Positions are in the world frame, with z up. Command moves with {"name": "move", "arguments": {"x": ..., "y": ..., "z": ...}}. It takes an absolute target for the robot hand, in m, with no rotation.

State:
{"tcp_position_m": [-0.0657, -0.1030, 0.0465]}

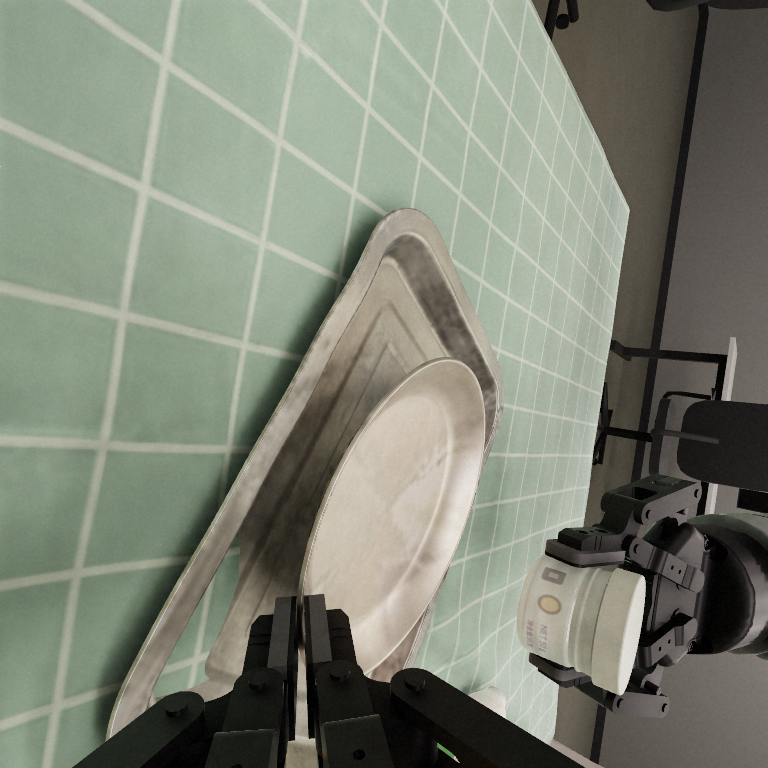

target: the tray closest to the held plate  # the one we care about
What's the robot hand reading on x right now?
-0.0657
